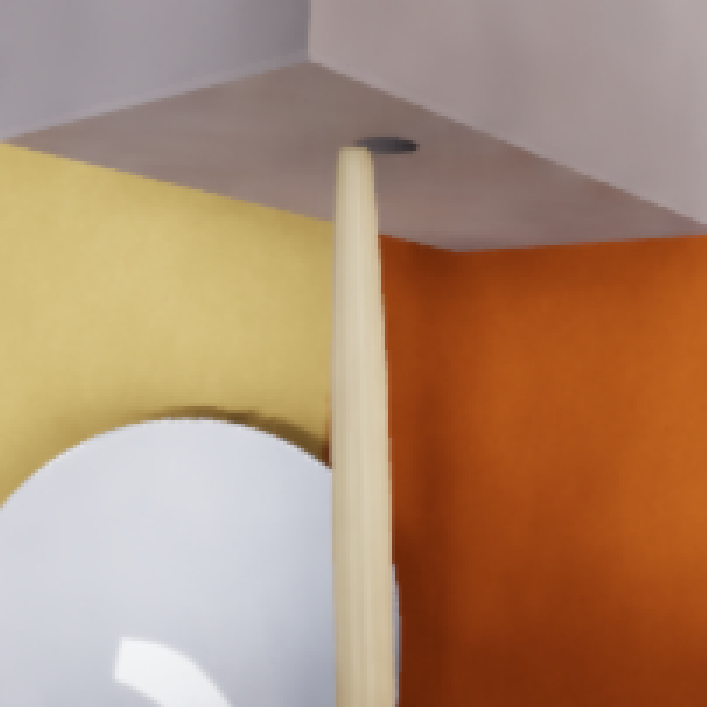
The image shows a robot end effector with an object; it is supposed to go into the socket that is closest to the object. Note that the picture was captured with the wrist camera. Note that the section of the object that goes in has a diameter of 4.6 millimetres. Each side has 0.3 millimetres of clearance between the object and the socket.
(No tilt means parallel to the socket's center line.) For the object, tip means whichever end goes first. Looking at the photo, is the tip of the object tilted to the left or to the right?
To the left.

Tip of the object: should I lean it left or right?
Right.

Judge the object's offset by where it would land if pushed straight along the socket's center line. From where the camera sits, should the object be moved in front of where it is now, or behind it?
behind

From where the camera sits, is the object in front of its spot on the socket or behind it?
in front

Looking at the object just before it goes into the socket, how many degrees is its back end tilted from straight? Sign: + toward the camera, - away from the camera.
-15°

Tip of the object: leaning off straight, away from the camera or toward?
Toward

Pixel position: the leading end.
(354, 147)

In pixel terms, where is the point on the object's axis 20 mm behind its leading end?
(359, 394)

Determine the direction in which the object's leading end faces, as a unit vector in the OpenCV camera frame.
[-0.02, -0.96, -0.27]

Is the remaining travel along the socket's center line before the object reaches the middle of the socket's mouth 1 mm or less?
Yes

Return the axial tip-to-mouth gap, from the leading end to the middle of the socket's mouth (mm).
1 mm

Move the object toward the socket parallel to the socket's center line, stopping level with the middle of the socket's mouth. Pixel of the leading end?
(354, 136)

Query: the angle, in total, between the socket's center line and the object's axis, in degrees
16°
